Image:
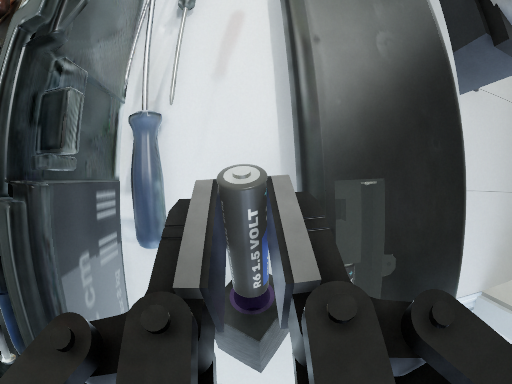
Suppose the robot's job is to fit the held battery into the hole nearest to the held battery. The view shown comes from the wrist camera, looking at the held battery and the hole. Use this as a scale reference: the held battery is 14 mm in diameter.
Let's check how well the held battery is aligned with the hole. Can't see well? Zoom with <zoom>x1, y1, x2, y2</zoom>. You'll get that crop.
<zoom>140, 170, 330, 360</zoom>
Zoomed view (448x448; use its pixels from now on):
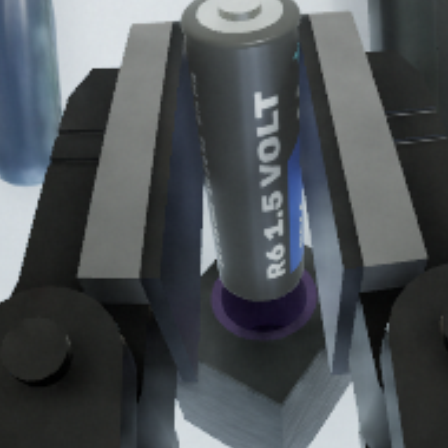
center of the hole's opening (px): (264, 295)
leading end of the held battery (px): (261, 269)
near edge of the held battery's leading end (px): (264, 303)
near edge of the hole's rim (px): (266, 331)
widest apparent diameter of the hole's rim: 86 px
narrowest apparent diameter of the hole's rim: 69 px
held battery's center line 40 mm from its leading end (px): (244, 70)
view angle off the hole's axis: 34°
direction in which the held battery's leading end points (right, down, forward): [0.04, 0.84, 0.54]
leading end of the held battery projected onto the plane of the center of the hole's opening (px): (263, 293)

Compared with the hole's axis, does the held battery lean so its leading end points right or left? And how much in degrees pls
0°
